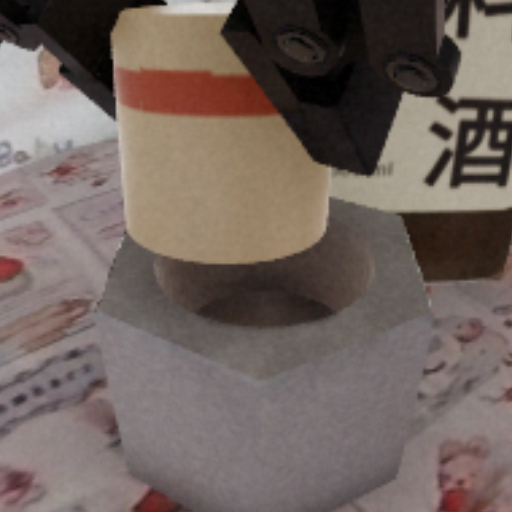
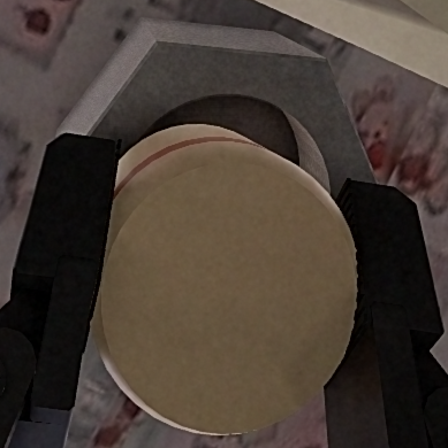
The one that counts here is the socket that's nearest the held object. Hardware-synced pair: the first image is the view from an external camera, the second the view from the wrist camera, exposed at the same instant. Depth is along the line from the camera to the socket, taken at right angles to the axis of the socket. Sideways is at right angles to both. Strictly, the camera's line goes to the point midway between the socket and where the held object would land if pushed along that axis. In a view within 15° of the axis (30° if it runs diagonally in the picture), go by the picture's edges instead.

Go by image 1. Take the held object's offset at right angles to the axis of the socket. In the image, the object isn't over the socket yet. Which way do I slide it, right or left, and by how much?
Right, 5.6 mm
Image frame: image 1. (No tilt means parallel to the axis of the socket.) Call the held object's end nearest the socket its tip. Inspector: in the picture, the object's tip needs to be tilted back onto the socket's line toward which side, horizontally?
Right
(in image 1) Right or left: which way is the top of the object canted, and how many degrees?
Right, 2 degrees
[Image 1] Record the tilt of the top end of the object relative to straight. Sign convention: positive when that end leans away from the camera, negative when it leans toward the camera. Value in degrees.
7°
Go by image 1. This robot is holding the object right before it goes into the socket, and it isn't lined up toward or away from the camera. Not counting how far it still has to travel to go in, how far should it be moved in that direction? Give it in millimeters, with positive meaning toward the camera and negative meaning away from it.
+1.1 mm
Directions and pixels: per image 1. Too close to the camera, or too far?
Too far.
